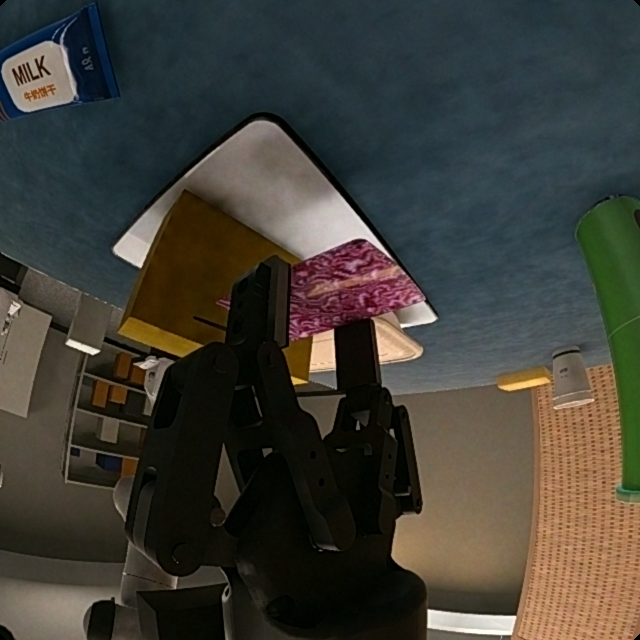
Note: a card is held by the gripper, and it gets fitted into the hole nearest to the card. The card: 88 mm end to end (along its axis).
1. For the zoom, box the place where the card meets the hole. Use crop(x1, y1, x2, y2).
crop(140, 130, 490, 480)
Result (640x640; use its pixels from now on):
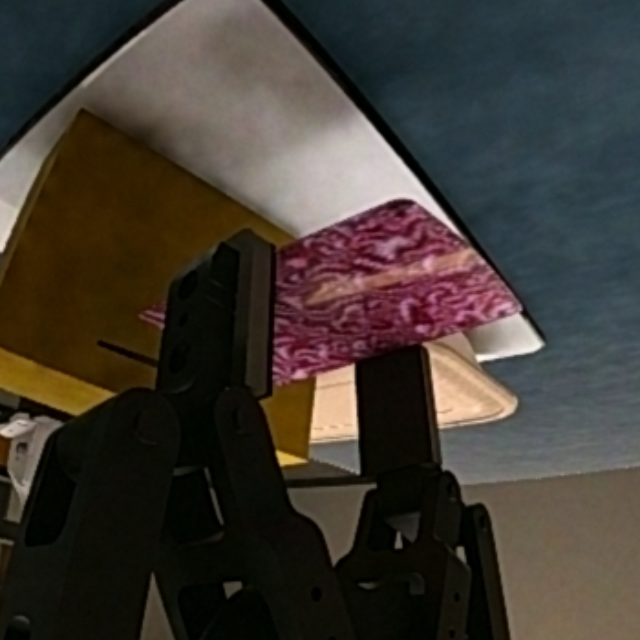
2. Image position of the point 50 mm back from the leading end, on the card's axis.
(339, 305)
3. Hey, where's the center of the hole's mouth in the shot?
(171, 369)
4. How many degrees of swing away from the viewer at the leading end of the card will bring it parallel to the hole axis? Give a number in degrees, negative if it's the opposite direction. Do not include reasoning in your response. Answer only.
5
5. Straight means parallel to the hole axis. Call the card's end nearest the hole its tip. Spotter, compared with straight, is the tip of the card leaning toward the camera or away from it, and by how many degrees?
Toward the camera, 5°
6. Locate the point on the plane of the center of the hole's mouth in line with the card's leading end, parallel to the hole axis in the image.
(165, 372)
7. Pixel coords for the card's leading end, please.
(211, 353)
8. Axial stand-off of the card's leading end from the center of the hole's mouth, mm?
28.8 mm
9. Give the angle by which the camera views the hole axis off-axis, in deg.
33 deg
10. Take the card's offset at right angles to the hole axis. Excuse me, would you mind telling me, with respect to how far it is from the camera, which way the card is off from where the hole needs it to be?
Too near the camera
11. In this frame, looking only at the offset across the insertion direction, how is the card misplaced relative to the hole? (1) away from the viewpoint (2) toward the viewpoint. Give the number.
2
